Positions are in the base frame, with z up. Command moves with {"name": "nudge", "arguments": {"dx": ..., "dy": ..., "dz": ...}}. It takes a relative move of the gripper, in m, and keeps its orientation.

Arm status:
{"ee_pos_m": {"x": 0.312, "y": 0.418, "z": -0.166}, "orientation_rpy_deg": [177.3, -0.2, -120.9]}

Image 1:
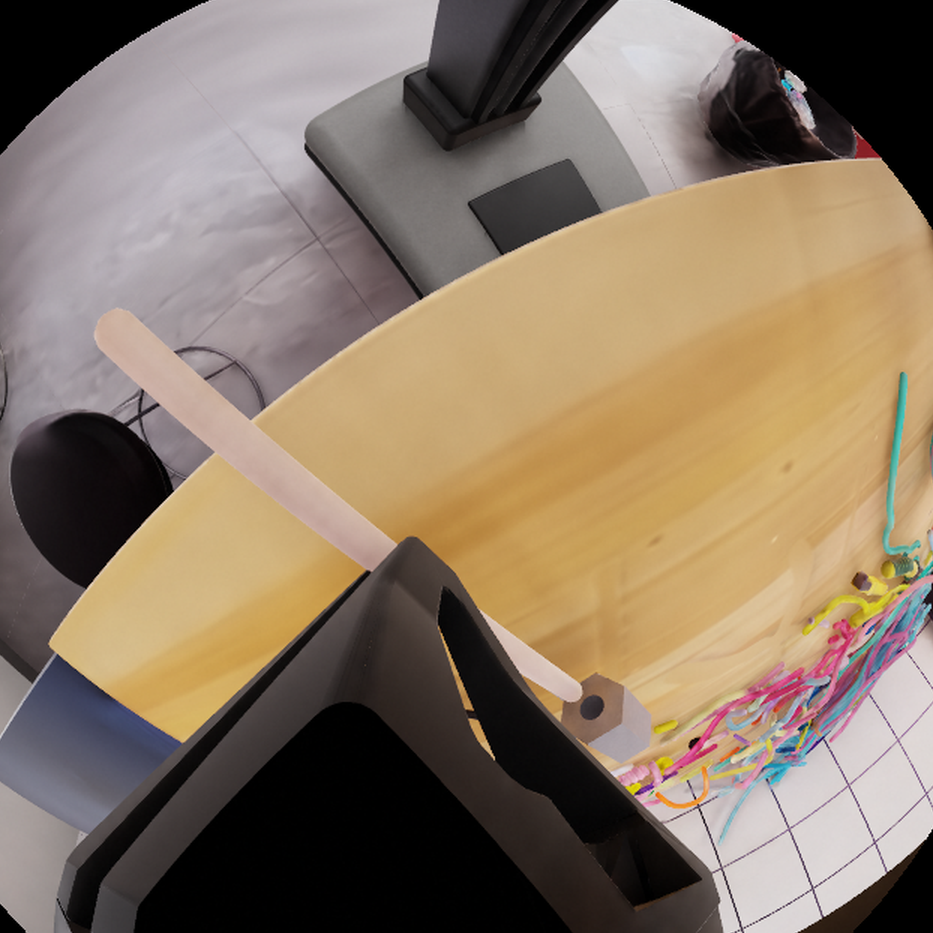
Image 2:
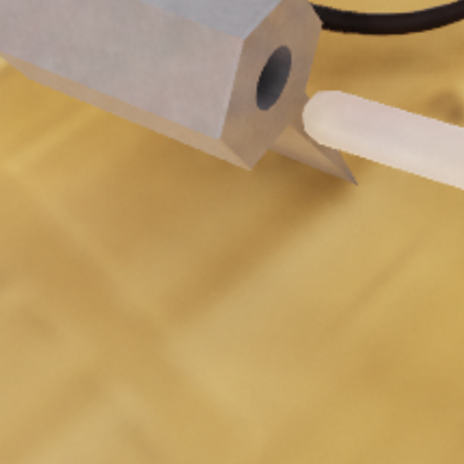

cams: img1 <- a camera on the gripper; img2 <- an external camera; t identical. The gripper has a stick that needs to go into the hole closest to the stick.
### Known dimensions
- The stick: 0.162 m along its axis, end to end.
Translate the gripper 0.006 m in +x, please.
{"name": "nudge", "arguments": {"dx": 0.006, "dy": 0.000, "dz": 0.000}}
